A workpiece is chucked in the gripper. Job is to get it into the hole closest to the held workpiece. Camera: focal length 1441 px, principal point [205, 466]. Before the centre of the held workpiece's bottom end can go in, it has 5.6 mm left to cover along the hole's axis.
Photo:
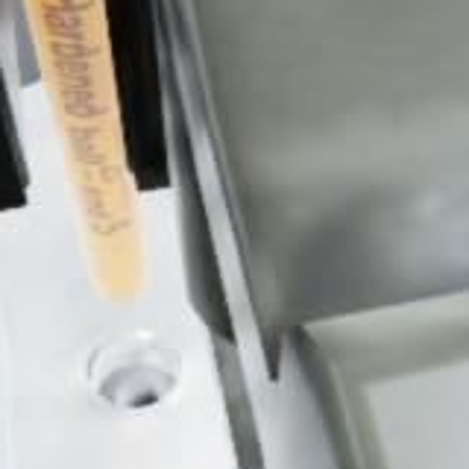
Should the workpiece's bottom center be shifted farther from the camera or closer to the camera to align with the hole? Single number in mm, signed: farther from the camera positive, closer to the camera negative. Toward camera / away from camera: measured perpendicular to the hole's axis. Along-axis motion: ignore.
-7.4
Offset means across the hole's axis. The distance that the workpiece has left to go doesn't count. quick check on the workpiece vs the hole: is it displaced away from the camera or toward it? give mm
away from the camera, 7.4 mm
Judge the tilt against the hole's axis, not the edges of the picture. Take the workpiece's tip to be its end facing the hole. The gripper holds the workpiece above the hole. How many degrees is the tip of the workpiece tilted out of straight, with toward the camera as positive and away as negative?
-21°
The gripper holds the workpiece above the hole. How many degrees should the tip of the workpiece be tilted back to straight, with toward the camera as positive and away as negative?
+21°
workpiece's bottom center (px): [124, 300]
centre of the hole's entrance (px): [134, 369]
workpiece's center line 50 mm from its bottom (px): [95, 141]
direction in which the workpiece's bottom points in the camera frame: [0.00, 0.21, 0.98]
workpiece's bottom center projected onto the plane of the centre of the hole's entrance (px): [128, 326]
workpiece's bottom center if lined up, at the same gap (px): [130, 343]
